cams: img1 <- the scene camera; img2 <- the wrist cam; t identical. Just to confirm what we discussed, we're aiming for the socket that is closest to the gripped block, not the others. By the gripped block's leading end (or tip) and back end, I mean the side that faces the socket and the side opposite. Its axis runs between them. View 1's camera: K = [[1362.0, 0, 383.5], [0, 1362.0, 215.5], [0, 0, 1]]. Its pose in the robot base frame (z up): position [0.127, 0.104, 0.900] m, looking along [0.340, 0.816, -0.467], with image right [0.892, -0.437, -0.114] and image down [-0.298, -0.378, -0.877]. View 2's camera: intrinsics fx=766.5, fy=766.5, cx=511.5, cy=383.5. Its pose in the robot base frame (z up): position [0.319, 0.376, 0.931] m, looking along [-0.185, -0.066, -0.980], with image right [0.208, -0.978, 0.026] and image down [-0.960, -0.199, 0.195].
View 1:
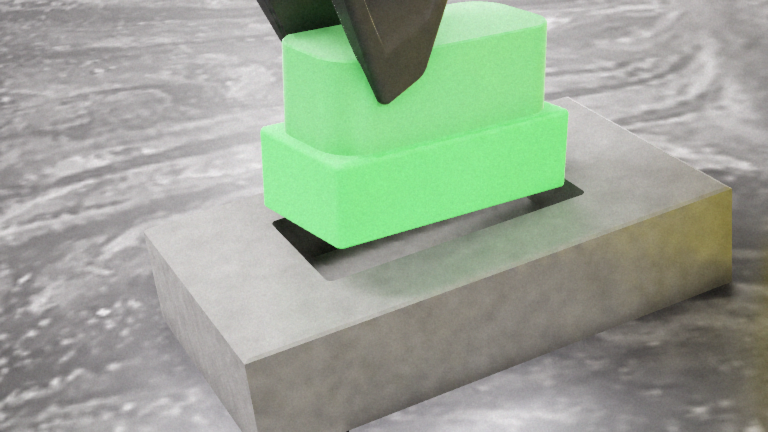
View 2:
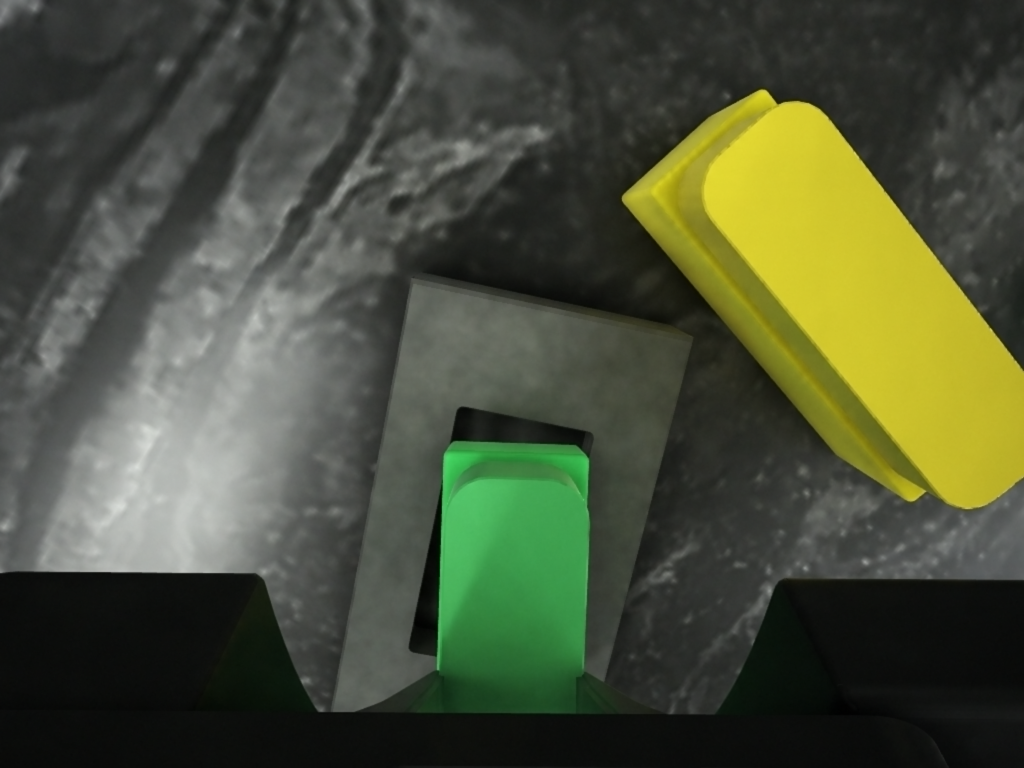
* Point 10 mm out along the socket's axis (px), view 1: [422, 169]
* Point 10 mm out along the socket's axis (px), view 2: [499, 562]
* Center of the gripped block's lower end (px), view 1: [416, 194]
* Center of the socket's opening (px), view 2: [498, 545]
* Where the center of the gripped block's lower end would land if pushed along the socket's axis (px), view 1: [419, 218]
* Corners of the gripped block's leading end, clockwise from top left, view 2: [449, 440], [580, 445], [569, 702], [441, 698]
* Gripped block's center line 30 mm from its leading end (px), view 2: [512, 616]
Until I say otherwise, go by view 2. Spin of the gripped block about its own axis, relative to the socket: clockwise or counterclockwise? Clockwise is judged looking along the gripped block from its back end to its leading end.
Counterclockwise
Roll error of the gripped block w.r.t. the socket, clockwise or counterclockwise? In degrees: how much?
Counterclockwise, 10°
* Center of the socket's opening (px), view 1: [427, 207]
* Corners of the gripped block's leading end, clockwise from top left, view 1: [261, 204], [480, 148], [566, 185], [339, 250]
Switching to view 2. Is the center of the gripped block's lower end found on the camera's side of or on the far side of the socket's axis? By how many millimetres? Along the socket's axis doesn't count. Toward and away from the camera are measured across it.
Far side, 5 mm
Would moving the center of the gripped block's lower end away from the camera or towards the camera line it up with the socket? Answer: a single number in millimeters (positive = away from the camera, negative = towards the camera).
-5
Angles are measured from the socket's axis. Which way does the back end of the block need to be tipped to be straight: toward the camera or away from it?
The back end needs to be tipped away from the camera.
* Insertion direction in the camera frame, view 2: [-0.03, -0.19, 0.98]
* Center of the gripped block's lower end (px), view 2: [510, 572]
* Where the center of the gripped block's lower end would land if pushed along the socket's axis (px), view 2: [509, 561]
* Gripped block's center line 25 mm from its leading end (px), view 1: [417, 89]
